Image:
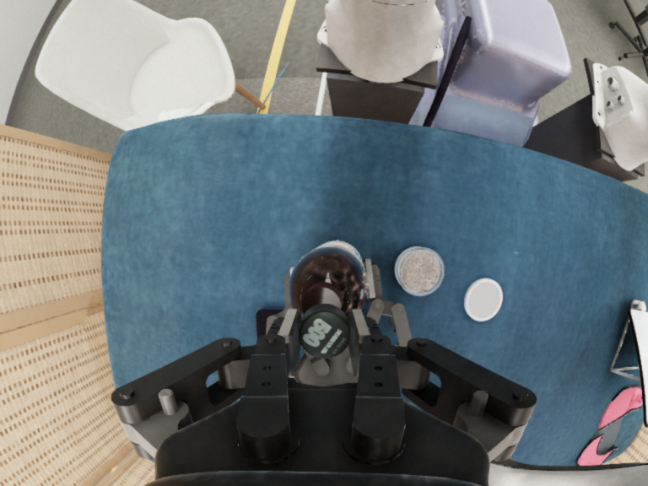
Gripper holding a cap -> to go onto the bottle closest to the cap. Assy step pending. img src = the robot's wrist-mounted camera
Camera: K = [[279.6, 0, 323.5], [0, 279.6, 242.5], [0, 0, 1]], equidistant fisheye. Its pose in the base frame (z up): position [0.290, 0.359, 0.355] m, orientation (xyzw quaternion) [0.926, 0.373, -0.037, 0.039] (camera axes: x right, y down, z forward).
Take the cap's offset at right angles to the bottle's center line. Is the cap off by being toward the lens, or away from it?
Away from the lens, 8.3 mm.
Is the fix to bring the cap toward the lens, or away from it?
Toward the lens, 8.3 mm.
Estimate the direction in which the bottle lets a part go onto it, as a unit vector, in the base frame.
[0.00, 0.00, -1.00]
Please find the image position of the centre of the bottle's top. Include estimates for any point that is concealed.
(321, 306)
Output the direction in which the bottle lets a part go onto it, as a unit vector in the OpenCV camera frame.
[0.10, -0.04, 0.99]
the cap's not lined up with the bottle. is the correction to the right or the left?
to the left
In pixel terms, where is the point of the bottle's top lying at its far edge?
(315, 323)
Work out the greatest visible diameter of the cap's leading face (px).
48 px
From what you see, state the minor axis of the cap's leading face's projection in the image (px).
44 px
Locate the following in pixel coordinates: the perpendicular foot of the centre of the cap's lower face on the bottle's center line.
(319, 310)
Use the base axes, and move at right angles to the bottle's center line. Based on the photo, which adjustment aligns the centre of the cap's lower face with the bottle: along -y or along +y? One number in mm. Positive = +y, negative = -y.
4.9
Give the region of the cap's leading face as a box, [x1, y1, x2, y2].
[301, 303, 348, 347]
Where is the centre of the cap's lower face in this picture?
(324, 326)
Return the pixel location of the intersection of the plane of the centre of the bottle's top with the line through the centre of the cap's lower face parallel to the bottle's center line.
(326, 321)
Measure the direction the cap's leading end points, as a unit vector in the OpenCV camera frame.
[0.01, -0.05, 1.00]
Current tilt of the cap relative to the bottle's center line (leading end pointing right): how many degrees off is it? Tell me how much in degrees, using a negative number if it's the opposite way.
-5
